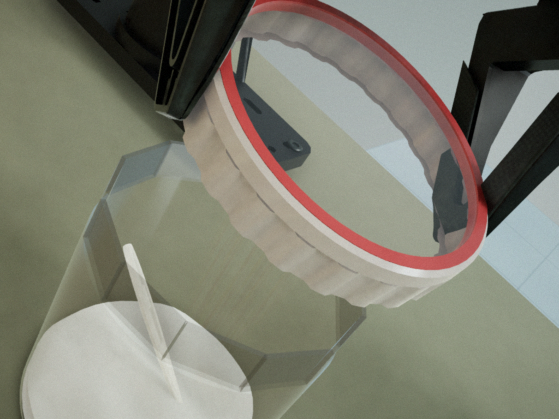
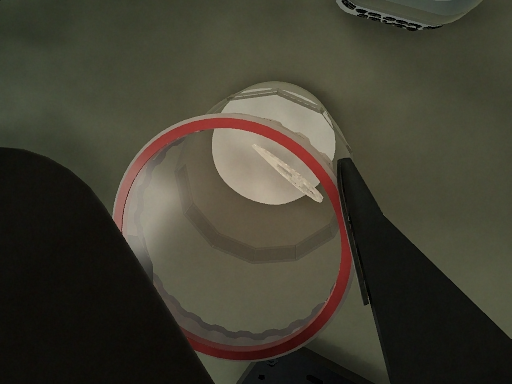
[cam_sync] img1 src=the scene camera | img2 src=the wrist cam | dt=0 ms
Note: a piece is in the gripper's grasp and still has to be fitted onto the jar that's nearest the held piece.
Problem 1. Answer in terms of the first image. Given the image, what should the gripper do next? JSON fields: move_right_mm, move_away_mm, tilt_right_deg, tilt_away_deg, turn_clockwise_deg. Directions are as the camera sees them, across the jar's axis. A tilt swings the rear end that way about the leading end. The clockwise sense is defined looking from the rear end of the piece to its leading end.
{"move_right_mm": -6.1, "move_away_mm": -10.2, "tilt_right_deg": -10, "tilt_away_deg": 9, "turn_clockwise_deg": 0}
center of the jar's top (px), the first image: (244, 236)
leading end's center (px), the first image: (326, 156)
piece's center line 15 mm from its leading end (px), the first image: (362, 121)
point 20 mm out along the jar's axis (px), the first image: (279, 183)
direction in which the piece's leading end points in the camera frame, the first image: [-0.56, 0.52, 0.65]
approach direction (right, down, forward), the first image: [-0.47, 0.70, 0.53]
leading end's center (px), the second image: (237, 232)
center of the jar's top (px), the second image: (263, 184)
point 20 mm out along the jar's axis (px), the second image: (259, 201)
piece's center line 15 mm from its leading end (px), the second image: (224, 243)
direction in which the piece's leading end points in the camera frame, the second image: [0.25, -0.16, 0.96]
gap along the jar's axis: 28.8 mm
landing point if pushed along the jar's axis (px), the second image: (246, 204)
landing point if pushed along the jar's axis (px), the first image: (274, 231)
